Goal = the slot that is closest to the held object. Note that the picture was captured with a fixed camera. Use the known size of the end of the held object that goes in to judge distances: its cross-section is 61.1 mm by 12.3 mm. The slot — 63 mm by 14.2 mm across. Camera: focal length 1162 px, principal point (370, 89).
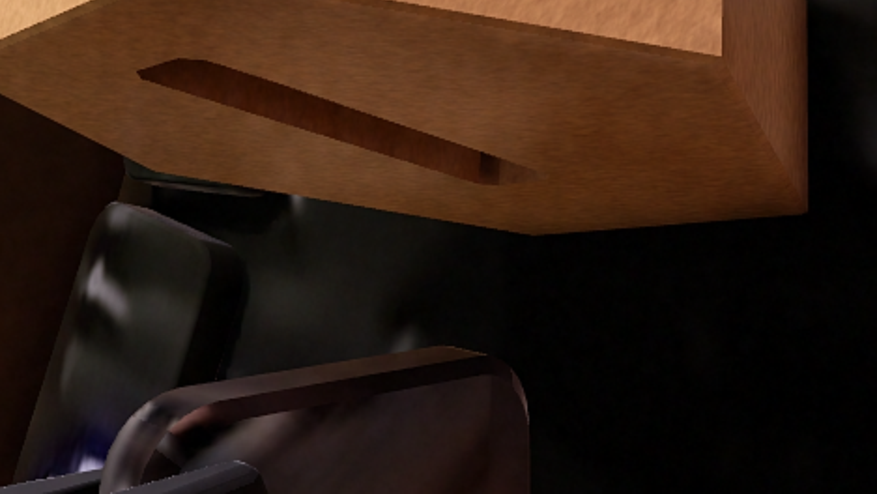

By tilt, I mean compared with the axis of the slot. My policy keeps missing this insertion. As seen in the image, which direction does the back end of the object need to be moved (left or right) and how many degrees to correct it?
Left, 5 degrees
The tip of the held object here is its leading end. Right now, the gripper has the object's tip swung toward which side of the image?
Left
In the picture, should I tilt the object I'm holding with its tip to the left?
No
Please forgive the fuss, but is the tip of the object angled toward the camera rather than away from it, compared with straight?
Yes
